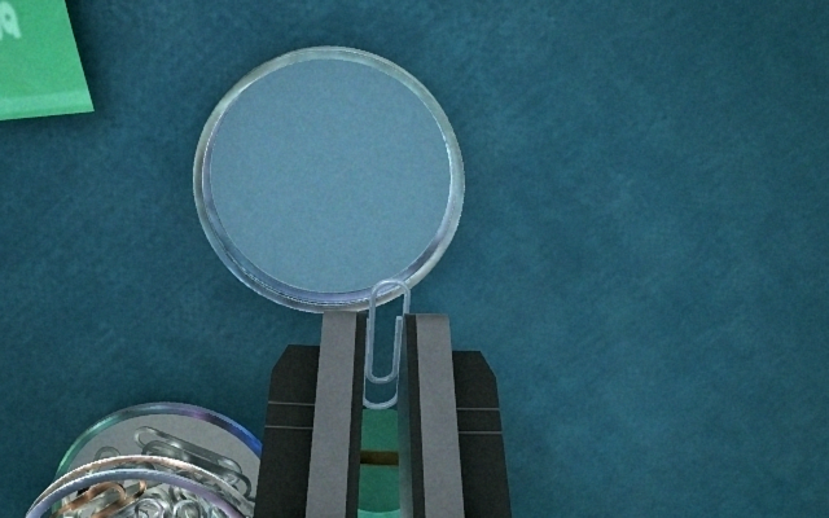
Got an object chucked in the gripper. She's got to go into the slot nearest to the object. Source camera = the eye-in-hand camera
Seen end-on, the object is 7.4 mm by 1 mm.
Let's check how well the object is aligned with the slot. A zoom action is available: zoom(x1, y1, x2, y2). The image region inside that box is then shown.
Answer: zoom(230, 208, 540, 518)
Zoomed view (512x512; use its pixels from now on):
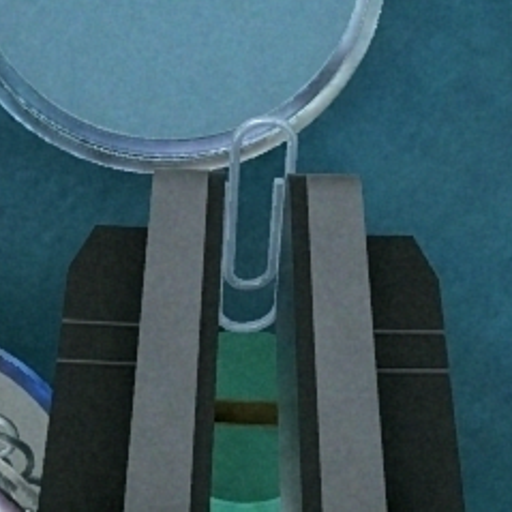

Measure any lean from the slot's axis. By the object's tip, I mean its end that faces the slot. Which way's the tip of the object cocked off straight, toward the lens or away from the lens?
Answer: Toward

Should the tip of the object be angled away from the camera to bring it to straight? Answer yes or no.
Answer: yes

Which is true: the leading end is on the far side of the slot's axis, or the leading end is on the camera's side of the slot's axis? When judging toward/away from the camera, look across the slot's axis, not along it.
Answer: Camera's side

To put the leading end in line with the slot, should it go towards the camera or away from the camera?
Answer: Away

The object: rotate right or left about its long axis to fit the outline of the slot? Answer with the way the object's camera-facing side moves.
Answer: Left

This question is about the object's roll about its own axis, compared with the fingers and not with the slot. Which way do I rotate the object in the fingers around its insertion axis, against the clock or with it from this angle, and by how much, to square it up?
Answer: With the clock, 9°

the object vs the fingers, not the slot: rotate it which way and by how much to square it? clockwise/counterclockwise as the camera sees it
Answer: clockwise, 9°

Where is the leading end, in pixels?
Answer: (246, 331)

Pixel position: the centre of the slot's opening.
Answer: (244, 413)

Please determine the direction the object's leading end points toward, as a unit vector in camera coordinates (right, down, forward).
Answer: [-0.07, 0.80, 0.60]

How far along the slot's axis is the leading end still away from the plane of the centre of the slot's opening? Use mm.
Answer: 27.6 mm

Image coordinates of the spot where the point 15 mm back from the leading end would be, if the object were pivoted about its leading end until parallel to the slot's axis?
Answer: (253, 250)
